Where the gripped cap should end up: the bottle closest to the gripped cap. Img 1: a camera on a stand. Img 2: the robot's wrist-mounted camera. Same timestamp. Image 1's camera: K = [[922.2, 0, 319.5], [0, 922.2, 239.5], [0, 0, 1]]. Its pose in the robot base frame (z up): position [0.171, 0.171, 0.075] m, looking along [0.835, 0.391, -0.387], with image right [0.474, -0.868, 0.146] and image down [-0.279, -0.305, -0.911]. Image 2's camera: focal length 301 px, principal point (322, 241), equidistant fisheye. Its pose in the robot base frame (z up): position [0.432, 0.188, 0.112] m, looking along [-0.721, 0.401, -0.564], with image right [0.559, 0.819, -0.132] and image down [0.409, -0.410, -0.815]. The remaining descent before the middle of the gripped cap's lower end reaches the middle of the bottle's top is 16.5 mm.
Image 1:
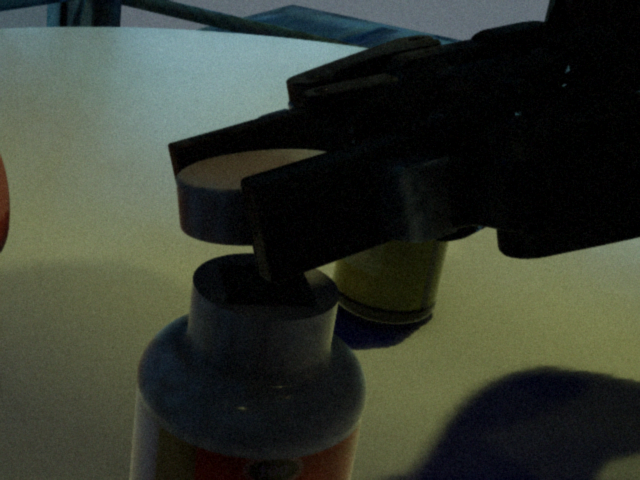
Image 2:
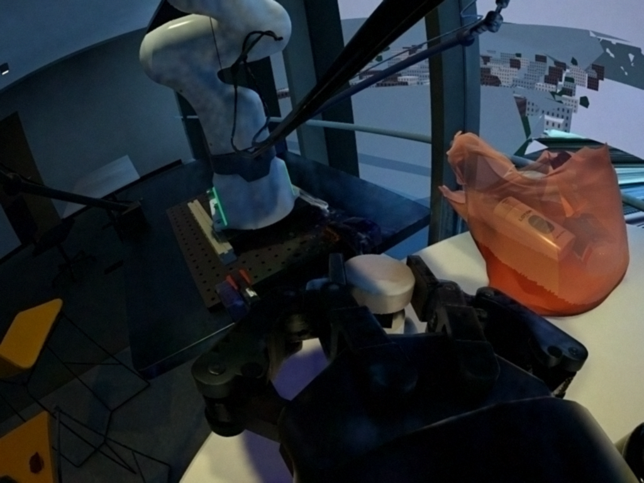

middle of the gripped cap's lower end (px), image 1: (268, 219)
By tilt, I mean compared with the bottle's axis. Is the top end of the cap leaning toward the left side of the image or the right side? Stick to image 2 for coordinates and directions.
Right side
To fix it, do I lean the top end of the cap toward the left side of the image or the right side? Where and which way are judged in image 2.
Left side
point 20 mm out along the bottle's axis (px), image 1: (277, 206)
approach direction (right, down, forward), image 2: [0.13, 0.81, 0.56]
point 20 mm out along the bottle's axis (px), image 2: (374, 288)
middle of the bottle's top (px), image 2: (375, 313)
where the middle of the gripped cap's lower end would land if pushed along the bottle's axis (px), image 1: (259, 283)
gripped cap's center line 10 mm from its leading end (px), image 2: (378, 275)
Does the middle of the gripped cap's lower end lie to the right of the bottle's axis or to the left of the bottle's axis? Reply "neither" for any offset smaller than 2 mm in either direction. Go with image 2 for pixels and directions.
neither
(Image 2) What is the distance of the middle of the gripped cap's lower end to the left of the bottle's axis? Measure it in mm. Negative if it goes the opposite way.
-0.5
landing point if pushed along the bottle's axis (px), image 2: (376, 310)
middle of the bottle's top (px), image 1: (266, 284)
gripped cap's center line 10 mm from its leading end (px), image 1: (264, 176)
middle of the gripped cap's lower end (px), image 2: (375, 290)
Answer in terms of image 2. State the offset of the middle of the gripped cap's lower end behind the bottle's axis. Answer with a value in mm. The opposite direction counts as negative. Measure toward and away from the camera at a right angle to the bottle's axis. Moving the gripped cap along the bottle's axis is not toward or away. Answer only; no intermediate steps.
1.6
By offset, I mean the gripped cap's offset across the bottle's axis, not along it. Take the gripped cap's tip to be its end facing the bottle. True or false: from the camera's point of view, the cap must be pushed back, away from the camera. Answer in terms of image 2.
False
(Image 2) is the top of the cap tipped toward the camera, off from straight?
no
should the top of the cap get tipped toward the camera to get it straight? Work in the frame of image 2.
yes
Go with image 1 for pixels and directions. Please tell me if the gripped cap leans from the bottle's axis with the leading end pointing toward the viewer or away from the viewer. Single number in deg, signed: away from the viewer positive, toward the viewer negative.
-5
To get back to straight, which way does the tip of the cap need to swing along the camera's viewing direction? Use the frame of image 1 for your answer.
Away from the camera
